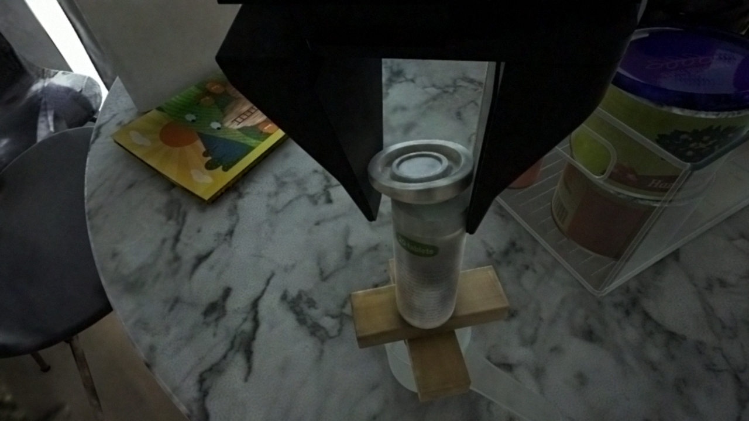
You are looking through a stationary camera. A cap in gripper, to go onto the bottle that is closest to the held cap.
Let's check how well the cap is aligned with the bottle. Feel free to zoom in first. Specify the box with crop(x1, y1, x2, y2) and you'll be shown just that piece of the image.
crop(340, 80, 540, 280)
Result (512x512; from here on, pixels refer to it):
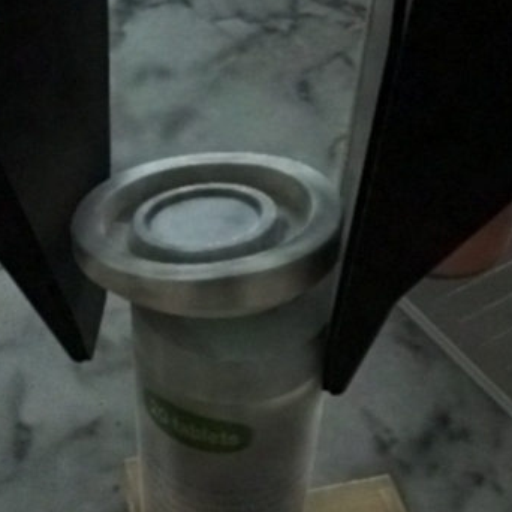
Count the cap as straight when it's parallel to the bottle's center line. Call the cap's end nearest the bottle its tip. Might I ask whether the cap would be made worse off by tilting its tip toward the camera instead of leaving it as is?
Yes
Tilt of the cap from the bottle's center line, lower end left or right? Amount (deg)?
Right, 1.0°
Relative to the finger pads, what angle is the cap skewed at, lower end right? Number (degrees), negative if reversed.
0.1
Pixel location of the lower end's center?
[206, 253]
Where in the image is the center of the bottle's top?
[234, 279]
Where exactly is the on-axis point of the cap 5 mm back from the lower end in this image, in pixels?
[206, 220]
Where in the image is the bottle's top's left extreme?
[128, 275]
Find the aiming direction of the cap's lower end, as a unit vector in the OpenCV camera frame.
[0.06, 0.80, 0.60]
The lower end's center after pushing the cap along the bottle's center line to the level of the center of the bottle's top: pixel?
[205, 280]
